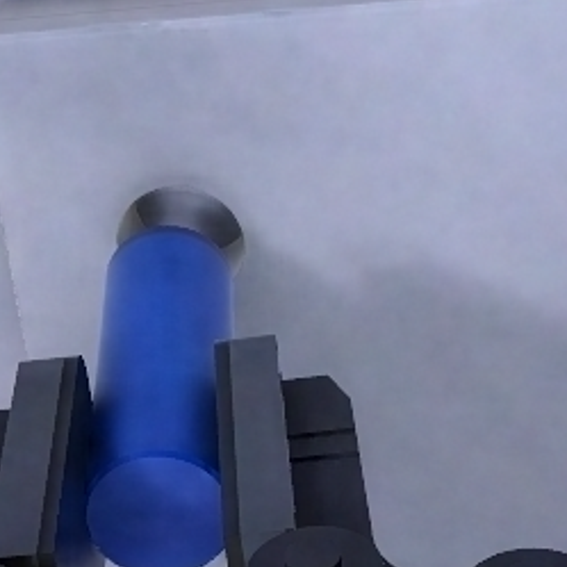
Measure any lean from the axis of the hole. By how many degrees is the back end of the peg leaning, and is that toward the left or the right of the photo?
7°, toward the right.
